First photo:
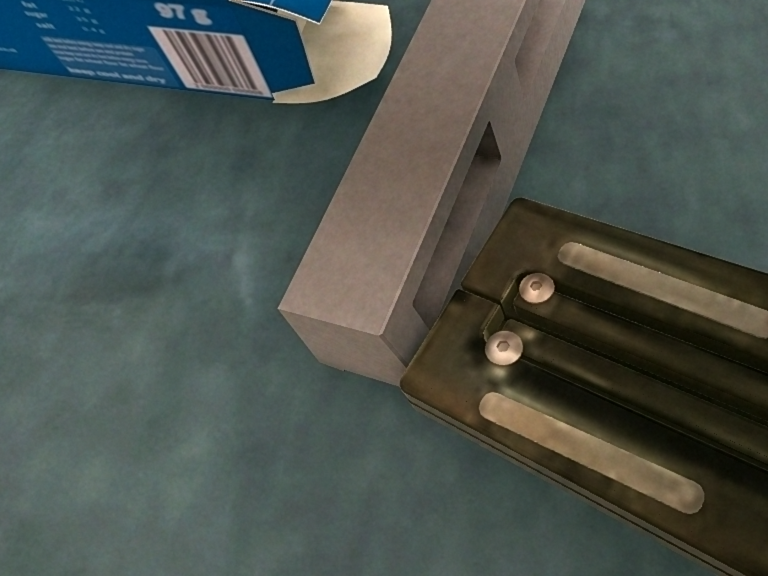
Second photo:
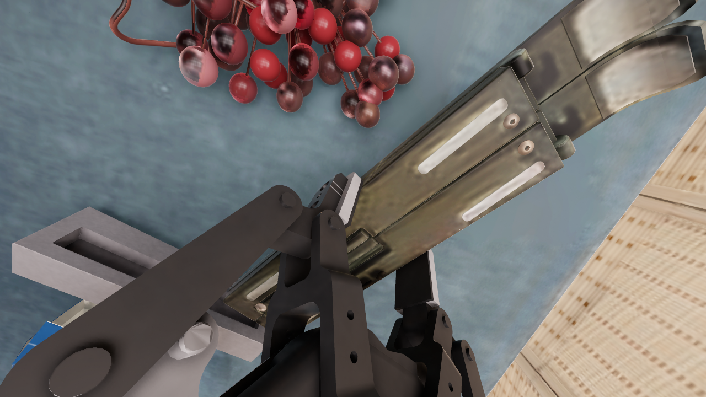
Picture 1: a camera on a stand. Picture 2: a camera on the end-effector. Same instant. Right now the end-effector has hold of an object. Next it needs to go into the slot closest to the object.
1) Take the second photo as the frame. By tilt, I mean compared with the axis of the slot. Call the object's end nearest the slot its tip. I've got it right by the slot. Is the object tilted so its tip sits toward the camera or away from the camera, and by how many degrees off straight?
Tip toward the camera, 3.2°
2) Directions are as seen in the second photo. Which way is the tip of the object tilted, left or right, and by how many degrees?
Left, 9.4 degrees
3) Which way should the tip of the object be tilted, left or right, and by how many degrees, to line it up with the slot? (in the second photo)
Right, 9.4 degrees
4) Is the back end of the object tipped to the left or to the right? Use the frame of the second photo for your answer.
right
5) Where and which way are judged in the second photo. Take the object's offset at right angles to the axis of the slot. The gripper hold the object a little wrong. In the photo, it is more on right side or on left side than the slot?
Right side
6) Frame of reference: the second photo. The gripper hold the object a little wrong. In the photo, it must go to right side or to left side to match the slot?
Left side
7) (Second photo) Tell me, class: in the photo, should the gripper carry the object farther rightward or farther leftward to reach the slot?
It should carry it farther leftward.
